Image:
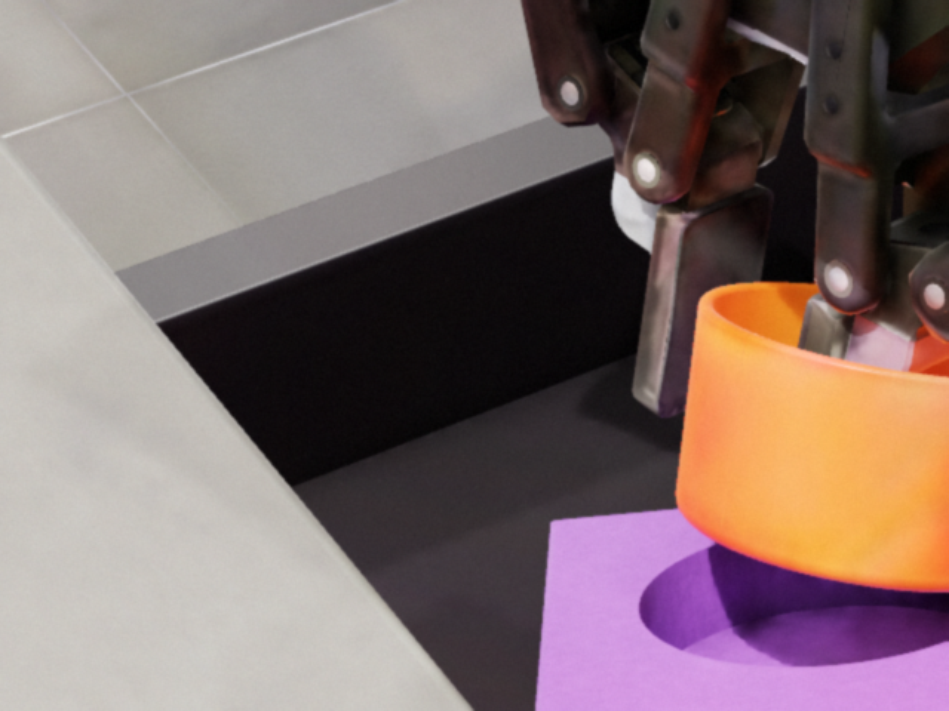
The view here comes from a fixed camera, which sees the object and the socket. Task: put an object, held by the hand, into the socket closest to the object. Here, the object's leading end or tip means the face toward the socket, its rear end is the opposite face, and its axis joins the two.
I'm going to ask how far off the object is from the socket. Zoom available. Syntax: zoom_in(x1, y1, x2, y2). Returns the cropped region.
zoom_in(419, 181, 949, 711)
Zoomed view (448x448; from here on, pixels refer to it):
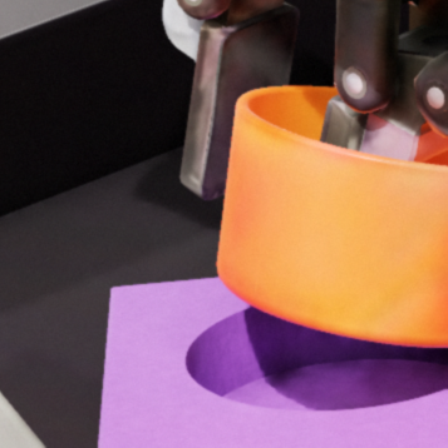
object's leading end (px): (365,303)
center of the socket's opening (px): (345,346)
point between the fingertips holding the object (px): (284,219)
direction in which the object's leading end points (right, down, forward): [-0.15, 0.96, 0.23]
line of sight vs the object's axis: 75°
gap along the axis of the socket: 7.6 mm
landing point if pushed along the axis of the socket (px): (369,340)
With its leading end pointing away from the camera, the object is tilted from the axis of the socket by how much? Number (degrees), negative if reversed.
-6
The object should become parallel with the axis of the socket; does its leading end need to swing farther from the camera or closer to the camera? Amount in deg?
farther, 6°
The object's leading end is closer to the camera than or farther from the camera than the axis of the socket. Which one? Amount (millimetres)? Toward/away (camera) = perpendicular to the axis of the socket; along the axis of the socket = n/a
farther, 1.6 mm
